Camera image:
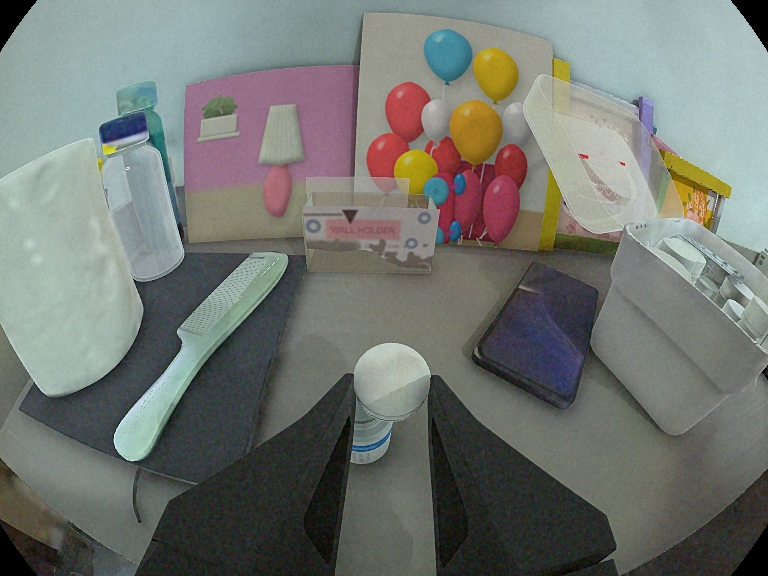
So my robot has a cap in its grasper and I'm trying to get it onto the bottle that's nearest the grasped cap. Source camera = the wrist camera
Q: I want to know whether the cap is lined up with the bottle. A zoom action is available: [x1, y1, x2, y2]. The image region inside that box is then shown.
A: [290, 300, 470, 480]
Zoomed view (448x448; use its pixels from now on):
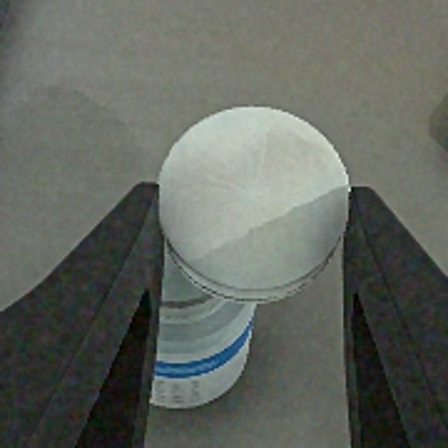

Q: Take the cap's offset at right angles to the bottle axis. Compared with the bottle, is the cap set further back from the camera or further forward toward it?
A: Further forward

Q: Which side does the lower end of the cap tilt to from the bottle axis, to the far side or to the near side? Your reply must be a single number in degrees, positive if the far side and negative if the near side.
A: 21

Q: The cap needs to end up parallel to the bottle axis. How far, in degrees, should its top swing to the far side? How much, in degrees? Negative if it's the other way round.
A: 21

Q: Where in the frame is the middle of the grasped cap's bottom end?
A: [251, 214]

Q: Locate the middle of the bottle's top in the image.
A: [175, 253]

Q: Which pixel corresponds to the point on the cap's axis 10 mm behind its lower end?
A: [253, 198]

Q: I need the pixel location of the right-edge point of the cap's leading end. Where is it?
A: [341, 215]

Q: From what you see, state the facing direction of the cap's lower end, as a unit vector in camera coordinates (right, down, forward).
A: [-0.01, 0.52, 0.85]

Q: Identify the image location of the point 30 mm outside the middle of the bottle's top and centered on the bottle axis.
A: [172, 140]

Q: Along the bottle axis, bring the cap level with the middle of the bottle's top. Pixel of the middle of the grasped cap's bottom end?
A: [245, 263]

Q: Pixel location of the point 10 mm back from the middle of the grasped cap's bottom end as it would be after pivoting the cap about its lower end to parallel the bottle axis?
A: [255, 175]

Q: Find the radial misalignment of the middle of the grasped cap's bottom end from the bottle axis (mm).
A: 11.8 mm
